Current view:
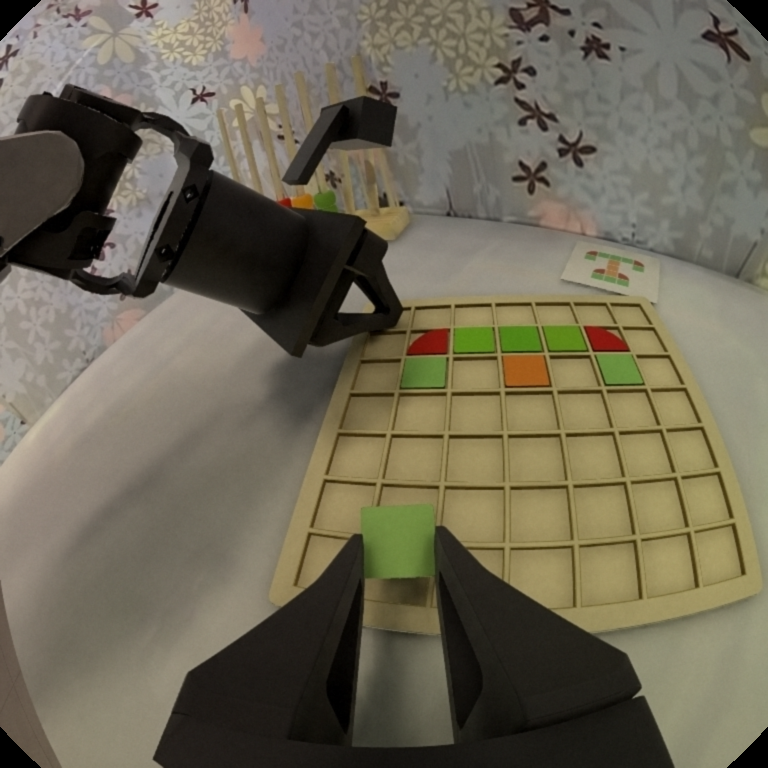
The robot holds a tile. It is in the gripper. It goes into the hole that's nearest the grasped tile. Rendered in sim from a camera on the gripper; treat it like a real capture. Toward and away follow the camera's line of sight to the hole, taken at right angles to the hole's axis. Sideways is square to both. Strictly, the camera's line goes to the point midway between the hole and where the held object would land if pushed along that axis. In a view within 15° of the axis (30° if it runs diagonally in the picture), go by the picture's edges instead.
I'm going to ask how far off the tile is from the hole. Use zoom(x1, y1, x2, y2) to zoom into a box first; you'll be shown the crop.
zoom(320, 470, 490, 640)
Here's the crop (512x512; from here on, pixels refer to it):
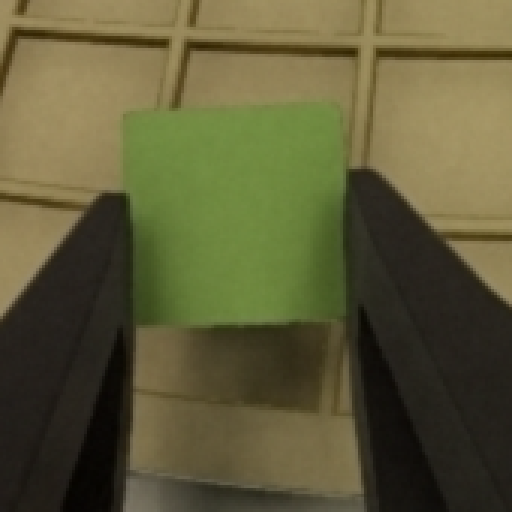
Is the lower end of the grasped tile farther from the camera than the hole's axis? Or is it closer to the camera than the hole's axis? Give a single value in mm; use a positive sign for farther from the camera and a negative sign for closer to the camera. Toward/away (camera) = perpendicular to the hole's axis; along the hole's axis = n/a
+0.8
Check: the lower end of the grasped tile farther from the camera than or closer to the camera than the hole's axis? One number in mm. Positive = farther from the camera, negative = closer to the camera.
+0.8
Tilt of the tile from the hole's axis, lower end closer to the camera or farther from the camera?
Farther
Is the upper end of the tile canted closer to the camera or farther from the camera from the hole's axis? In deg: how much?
Closer, 13 degrees
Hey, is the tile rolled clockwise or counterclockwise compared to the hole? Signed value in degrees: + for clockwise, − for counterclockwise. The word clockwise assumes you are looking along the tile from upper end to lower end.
-9
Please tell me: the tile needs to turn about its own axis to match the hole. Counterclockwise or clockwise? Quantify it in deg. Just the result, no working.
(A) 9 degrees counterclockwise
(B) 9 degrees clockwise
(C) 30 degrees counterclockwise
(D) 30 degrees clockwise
B
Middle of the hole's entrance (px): (229, 308)
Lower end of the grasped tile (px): (237, 218)
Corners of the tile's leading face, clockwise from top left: (127, 118), (340, 107), (353, 319), (127, 328)
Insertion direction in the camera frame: [0.20, 0.69, 0.70]
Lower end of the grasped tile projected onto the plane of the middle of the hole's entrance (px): (269, 279)
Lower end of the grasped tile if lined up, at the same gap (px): (189, 252)
